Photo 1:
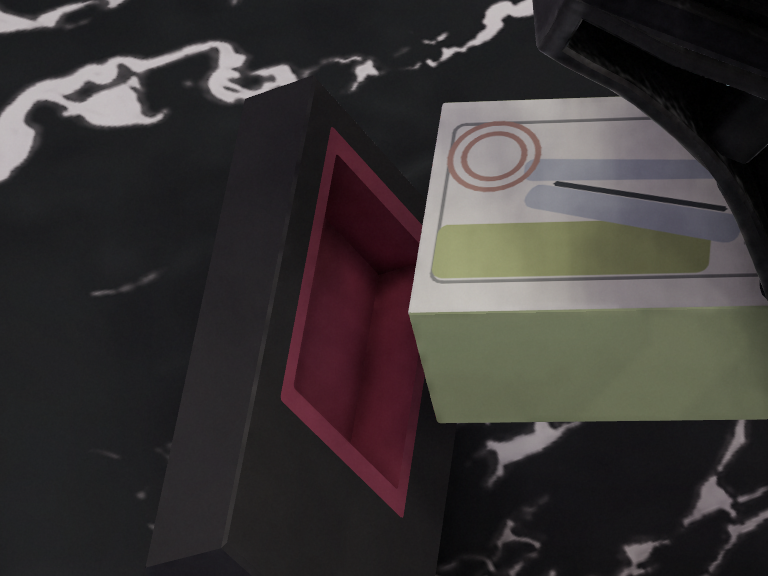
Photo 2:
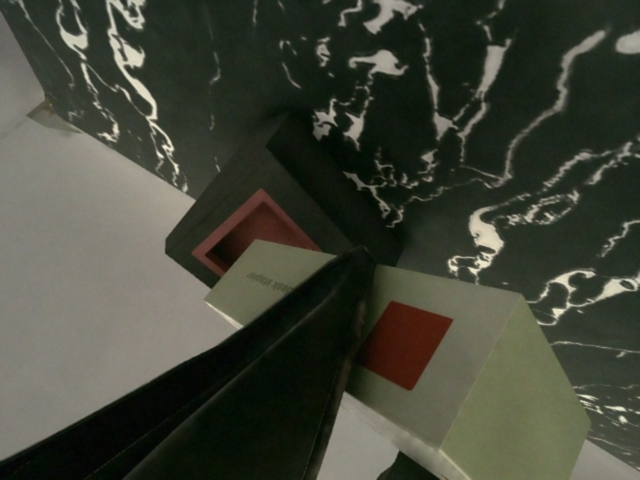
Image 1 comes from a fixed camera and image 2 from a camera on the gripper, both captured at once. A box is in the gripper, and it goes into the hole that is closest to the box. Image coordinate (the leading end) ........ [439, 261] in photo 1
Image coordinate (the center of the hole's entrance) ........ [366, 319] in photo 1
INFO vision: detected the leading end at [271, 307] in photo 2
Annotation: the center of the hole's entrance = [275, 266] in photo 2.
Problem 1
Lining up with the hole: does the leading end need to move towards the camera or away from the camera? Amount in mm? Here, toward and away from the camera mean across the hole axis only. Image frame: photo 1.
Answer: Away, 7.7 mm

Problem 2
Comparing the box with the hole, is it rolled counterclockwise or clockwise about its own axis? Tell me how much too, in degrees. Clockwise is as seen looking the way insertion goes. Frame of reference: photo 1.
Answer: Clockwise, 3°

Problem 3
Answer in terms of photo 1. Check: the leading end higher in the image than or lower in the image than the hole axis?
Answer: Higher

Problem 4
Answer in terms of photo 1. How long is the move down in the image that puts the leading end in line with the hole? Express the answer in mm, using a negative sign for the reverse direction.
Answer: +6.7

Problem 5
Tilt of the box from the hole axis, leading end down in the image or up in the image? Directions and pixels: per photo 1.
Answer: Up

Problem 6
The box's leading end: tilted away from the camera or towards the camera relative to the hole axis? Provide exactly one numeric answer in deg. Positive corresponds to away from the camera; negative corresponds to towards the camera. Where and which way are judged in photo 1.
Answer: -17
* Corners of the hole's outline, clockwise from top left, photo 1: [336, 152], [433, 258], [397, 490], [293, 387]
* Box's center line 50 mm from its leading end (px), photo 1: [704, 255]
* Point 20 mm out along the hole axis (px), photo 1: [453, 294]
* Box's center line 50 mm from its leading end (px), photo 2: [344, 342]
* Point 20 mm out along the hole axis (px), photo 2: [286, 286]
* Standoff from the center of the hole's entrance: 23.3 mm
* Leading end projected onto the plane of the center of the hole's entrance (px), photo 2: [261, 281]
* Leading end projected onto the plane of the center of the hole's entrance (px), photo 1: [337, 292]

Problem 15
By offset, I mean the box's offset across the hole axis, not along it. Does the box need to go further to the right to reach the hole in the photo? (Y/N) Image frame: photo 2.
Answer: Y

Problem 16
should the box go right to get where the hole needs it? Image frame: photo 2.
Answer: yes
